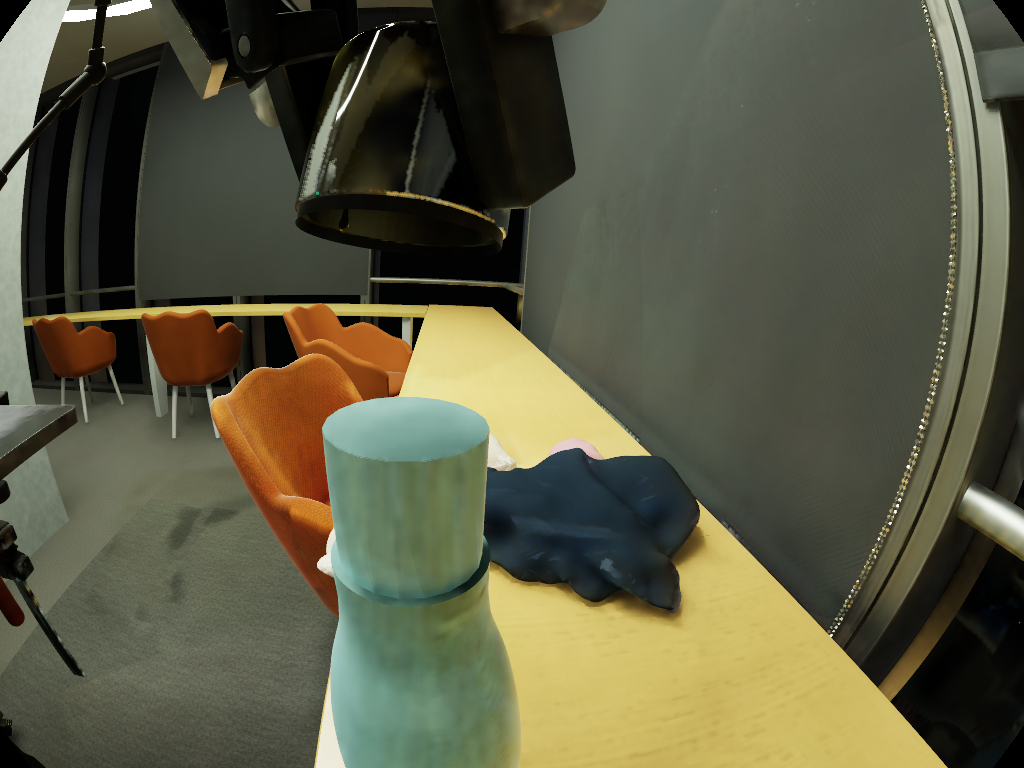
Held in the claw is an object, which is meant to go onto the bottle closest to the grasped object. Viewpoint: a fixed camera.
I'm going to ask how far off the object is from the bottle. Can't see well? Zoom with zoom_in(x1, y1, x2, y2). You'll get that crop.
zoom_in(20, 0, 590, 570)
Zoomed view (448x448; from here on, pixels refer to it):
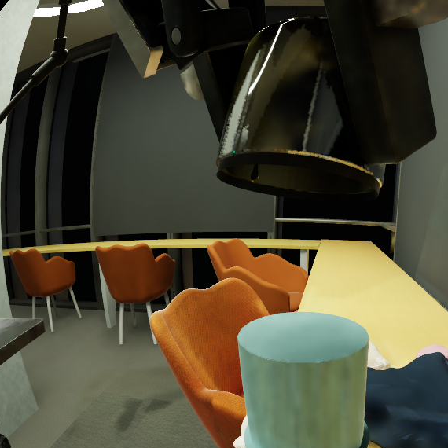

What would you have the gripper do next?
Swing the object's top 6° left and 7° closer to the camera, pivoting on its lower end. Move the object 2.3 mm right and 0.7 mm farther from the camera. Then guide it straight on.

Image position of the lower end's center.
(296, 187)

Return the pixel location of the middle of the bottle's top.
(303, 331)

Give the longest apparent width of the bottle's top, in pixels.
132 px

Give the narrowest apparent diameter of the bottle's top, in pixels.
49 px

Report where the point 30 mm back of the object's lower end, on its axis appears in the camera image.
(320, 70)

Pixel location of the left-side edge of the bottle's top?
(238, 332)

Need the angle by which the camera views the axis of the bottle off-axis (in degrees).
69°

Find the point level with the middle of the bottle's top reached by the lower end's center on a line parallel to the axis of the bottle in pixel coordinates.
(294, 333)
